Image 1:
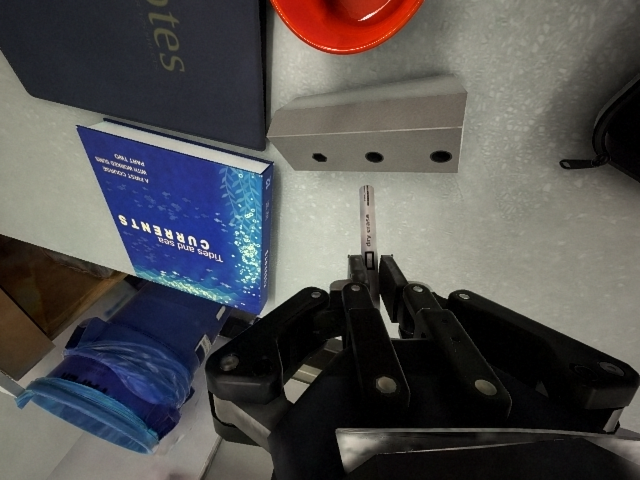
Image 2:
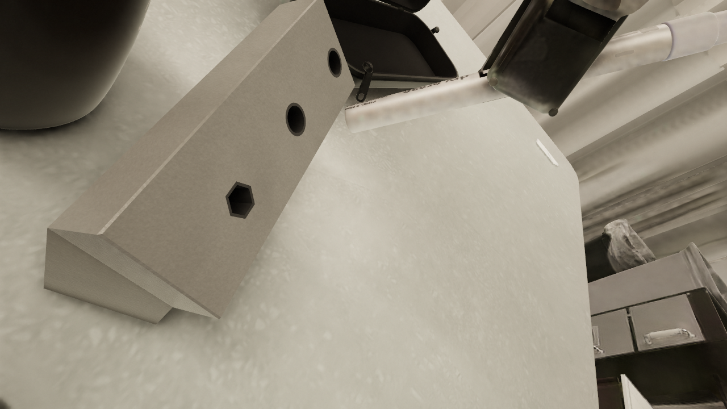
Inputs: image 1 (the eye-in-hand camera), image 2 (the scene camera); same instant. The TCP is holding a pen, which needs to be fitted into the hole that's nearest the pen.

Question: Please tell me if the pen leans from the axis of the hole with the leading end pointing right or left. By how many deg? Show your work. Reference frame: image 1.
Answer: Leading end at (366, 188)
50 mm back along its center line: (369, 257)
If it were straight, that would be at (350, 257)
The difference has a component of 18.4 px right
At about 1.59 px/mm, that's 18.4 / 1.59 = 11.6 mm
Its rear end leans asin(11.6 / 50) = 13° that way, so its leading end points left
Answer: 13° left

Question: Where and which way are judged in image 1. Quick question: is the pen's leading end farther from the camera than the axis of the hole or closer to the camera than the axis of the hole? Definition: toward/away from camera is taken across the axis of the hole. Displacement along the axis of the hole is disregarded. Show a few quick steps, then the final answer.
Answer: Image 1: leading end at (366, 188), hole at (374, 157)
Image 2: leading end at (348, 120), hole at (296, 119)
Let g be the gap along the axis, d the offset away from image 1's camera, and s the offset to the right in image 1
s ≈ -0.3 mm
In image 1 it looks 21.1 mm out along the axis: 0.84 g + 0.55 d = 21.1
In image 2 it looks 1.8 mm across the axis (down is positive): 0.97 d - 0.26 s = 1.8
Solving: g = 24.0 mm, d = 1.8 mm
Answer: farther

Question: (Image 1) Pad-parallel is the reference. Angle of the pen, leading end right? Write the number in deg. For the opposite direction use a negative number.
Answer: 1

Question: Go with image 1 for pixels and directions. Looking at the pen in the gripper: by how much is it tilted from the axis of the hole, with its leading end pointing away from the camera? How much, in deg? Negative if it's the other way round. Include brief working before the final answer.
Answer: If it were straight, the pen would be seen about 63° from end-on
It's seen about 58° from end-on
Its rear end leans 63 - 58 = 5° closer to the camera, so its leading end points farther from the camera
Answer: 5
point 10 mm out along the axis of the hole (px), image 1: (371, 169)
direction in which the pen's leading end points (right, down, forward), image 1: [0.02, -0.93, 0.36]
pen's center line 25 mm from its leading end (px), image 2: (414, 103)
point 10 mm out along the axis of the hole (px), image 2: (316, 117)
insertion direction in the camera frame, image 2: [-0.90, -0.04, 0.44]
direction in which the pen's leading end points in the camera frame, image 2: [-0.94, 0.16, 0.29]
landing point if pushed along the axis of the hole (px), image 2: (297, 124)
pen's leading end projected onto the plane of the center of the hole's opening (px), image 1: (373, 158)

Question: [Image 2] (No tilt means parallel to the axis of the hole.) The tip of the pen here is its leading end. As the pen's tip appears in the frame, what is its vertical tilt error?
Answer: Tip tilted down

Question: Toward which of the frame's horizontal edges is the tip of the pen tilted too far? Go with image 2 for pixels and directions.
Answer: Toward the bottom edge
